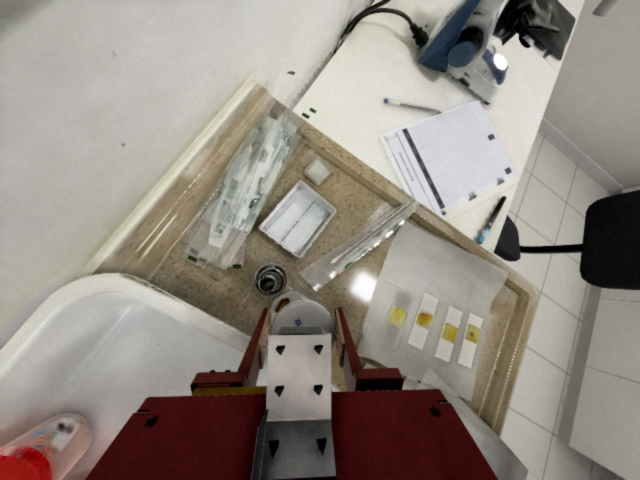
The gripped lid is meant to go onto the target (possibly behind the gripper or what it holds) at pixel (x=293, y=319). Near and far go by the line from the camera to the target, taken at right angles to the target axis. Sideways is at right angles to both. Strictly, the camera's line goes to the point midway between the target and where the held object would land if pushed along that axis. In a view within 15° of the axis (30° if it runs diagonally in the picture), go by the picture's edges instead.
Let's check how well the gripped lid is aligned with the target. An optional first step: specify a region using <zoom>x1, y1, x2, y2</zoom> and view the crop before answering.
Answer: <zoom>230, 270, 360, 400</zoom>
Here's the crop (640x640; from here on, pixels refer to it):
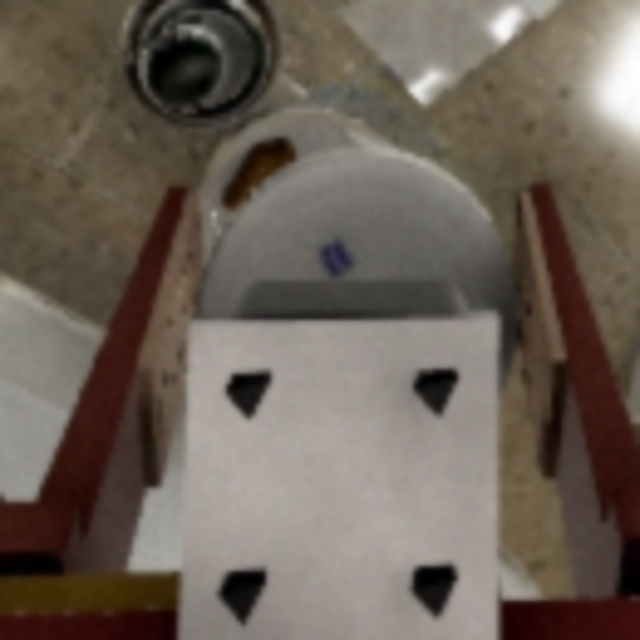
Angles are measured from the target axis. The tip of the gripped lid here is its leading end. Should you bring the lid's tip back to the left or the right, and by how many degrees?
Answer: The left, 9°
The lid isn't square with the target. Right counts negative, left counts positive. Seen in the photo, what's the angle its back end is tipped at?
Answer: 9°
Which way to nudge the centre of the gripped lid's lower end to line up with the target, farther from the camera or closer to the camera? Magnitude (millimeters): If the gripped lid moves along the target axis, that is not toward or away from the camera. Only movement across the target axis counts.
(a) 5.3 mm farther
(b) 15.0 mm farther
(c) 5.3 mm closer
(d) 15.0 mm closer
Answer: c
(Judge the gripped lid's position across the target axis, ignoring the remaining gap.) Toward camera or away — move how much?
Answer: 5.3 mm toward the camera.
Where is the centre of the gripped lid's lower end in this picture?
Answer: x=359, y=304
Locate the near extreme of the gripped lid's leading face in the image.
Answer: x=289, y=163
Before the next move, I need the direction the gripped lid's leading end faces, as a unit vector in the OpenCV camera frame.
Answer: [-0.06, 0.12, 0.99]
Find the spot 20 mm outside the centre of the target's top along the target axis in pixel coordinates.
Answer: x=326, y=270
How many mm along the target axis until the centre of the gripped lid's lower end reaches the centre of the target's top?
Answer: Hard to tell from nearly end-on: about 11 to 34 mm. A look from the side would help.
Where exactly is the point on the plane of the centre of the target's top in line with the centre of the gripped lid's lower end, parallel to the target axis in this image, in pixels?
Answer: x=336, y=261
